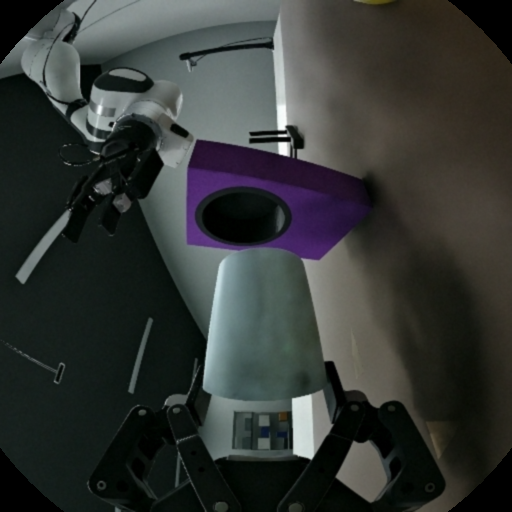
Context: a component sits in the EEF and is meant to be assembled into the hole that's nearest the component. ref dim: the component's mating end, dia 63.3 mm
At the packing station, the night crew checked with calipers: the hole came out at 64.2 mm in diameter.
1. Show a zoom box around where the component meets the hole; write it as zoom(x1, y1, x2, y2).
zoom(100, 140, 400, 440)
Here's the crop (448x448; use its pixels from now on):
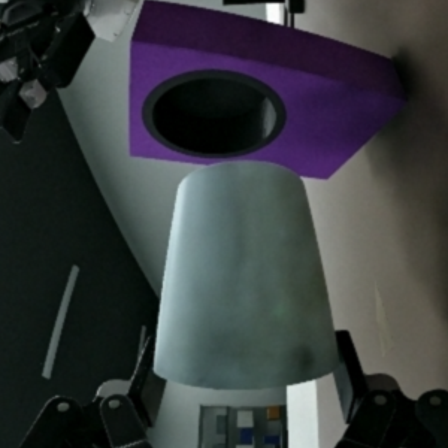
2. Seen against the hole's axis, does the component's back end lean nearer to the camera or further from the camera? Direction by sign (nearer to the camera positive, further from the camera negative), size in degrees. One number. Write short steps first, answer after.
If it were straight, the component would be seen about 63° from end-on
It's seen about 69° from end-on
Its back end leans 69 - 63 = 6° further from the camera, so its leading end points nearer to the camera
Answer: -6
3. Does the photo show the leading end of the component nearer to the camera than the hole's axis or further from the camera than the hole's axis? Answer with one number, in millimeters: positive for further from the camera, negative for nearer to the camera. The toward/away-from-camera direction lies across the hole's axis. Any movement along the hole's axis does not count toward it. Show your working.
Leading end at (241, 182), hole at (213, 121)
Gap along the axis ≈ 35.7 mm
Pushed straight in, it lands at (239, 120)
Its miss has a component of 0.8 px nearer to the camera
Scale that way ≈ 1.16 px/mm
Offset = 0.8 / 1.16 = 0.7 mm
Answer: -0.7
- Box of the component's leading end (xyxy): [183, 157, 298, 200]
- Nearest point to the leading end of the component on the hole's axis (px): (212, 183)
